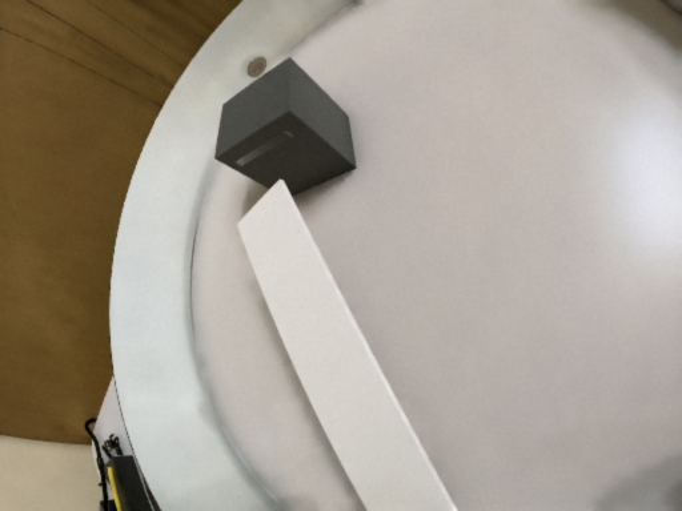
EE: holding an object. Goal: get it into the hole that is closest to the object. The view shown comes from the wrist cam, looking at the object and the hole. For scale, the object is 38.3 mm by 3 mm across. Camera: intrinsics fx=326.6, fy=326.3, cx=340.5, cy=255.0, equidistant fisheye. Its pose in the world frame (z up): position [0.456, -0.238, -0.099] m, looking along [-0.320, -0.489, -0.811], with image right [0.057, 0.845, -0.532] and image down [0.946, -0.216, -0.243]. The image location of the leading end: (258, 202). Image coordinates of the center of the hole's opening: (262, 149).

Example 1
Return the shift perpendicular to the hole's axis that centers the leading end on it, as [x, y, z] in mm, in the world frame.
[0.1, -1.2, -2.5]

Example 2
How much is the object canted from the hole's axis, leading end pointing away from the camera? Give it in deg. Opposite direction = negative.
11

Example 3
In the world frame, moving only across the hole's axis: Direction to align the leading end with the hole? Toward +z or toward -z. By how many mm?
2 mm -z

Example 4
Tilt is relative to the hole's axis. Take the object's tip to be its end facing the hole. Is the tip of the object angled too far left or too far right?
Too far left

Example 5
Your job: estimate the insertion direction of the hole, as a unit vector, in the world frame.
[-1.00, -0.04, 0.00]

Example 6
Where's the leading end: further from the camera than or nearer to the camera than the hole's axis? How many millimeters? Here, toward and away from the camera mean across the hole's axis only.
3 mm nearer

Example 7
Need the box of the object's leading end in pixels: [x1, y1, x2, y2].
[236, 178, 283, 224]

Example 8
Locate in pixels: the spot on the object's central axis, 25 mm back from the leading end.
(273, 237)

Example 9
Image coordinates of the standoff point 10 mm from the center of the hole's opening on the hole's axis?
(261, 162)

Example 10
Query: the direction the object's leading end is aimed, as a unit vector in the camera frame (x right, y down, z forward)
[-0.44, -0.80, 0.41]

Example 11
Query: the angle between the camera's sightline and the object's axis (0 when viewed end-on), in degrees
51

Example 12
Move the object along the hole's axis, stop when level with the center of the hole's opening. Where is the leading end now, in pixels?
(260, 146)

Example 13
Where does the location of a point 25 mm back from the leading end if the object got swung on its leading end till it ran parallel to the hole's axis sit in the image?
(258, 244)
